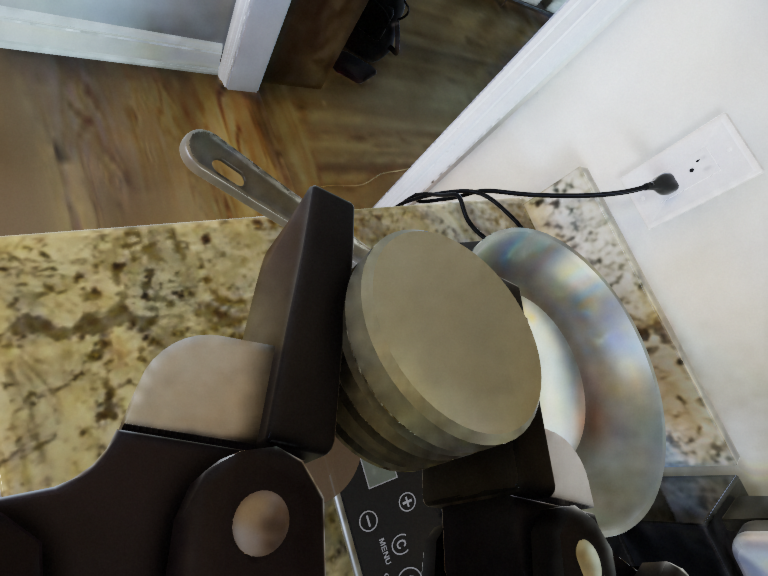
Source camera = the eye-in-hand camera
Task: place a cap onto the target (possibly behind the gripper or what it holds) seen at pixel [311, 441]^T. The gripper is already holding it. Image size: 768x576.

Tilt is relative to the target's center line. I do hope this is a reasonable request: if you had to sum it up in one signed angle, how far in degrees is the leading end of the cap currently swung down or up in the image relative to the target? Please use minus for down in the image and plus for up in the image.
-7°

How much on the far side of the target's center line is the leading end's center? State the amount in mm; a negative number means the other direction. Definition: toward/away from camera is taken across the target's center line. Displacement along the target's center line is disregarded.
2.2

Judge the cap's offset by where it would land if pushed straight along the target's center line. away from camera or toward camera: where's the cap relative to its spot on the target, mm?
away from camera, 2.2 mm

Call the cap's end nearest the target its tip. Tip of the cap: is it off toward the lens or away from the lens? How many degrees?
Toward the lens, 7°

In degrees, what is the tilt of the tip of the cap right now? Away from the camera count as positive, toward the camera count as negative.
-7°

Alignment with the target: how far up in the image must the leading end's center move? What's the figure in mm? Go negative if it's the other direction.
-8.0

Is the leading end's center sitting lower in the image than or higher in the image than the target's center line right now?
higher

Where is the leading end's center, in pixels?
[391, 367]

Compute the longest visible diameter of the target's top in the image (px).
124

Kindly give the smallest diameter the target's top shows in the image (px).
109

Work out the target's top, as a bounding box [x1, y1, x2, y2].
[252, 382, 362, 506]

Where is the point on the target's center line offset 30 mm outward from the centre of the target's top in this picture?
[381, 426]

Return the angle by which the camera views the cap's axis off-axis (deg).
42

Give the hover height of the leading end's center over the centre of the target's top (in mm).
34.5

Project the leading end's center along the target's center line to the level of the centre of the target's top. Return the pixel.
[311, 401]

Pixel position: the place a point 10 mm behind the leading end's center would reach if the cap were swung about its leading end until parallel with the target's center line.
[429, 352]
